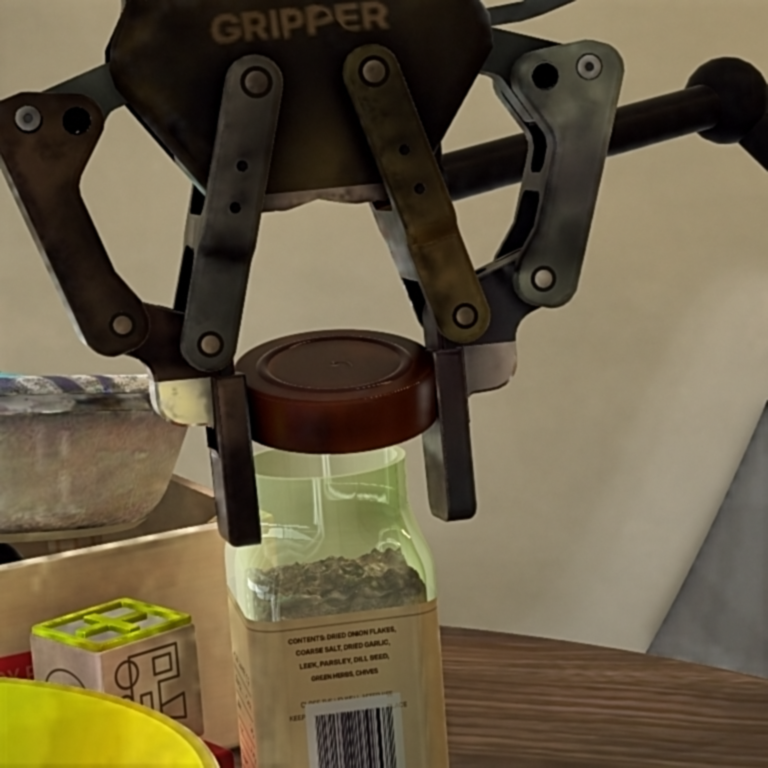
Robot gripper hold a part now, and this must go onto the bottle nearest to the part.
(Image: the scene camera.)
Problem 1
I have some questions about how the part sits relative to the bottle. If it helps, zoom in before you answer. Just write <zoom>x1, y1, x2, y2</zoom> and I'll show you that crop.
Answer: <zoom>180, 250, 510, 580</zoom>
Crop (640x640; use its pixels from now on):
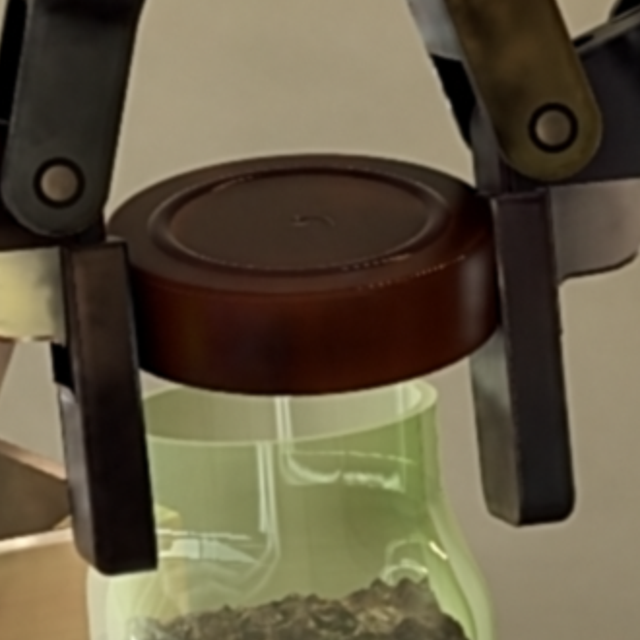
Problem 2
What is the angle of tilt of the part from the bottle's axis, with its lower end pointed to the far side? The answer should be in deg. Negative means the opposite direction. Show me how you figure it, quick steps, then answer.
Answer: If it were straight, the part would be seen about 78° from end-on
It's seen about 68° from end-on
Its top leans 78 - 68 = 10° to the near side, so its lower end points to the far side
Final answer: 10
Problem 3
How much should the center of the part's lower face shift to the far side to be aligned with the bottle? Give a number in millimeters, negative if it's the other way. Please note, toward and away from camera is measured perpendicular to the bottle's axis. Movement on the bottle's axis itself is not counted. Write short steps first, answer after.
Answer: Lower end at (304, 319), bottle at (271, 405)
Gap along the axis ≈ 11.3 mm
Pushed straight on, it lands at (311, 416)
Its miss has a component of 13.7 px to the near side
Scale that way ≈ 1.94 px/mm
Offset = 13.7 / 1.94 = 7.1 mm
Final answer: 7.1
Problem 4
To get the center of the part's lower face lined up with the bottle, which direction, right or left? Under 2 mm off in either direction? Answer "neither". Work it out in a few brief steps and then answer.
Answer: Lower end at (304, 319), bottle at (271, 405)
Gap along the axis ≈ 11.3 mm
Pushed straight on, it lands at (311, 416)
Its miss has a component of 39.0 px right
Scale that way ≈ 8.7 px/mm
Offset = 39.0 / 8.7 = 4.5 mm
Final answer: left
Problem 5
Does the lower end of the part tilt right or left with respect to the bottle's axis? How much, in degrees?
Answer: left, 1°
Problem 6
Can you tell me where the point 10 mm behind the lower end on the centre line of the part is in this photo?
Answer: (299, 238)
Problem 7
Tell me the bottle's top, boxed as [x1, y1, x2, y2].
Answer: [107, 368, 437, 445]
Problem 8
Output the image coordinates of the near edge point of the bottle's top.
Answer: (273, 444)
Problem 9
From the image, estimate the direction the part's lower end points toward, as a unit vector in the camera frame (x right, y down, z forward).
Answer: [0.04, 0.93, 0.37]
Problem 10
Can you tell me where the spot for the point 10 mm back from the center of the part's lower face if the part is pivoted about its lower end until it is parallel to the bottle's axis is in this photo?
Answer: (297, 233)
